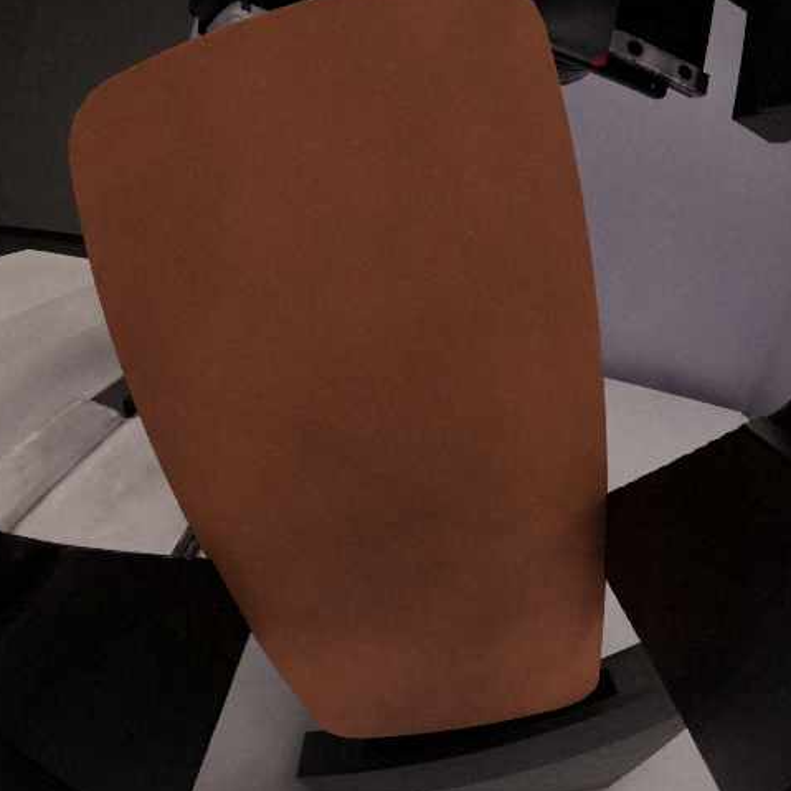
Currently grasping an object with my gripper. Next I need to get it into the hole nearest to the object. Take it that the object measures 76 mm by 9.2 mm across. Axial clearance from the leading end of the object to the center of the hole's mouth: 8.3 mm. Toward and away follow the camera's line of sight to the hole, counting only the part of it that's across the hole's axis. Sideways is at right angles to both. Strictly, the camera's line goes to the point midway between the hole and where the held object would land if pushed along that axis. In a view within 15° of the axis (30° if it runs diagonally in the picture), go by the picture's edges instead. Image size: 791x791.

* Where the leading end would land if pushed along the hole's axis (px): [469, 728]
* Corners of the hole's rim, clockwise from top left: [365, 733], [607, 667], [618, 694], [362, 760]
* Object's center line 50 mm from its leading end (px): [423, 607]

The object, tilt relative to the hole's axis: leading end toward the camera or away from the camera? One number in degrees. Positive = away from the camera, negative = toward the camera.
+8

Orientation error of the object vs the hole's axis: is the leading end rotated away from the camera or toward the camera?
Away

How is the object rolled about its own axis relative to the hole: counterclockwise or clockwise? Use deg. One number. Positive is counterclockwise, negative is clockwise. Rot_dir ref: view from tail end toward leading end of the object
0
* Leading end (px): [460, 715]
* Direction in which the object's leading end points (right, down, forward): [0.20, 0.92, 0.33]
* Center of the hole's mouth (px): [484, 723]
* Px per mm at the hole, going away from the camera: 2.6

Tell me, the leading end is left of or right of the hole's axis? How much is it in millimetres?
Left, 4.6 mm

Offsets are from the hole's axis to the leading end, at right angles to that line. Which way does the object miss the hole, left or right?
left

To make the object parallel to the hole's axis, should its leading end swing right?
Yes
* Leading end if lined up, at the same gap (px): [475, 709]
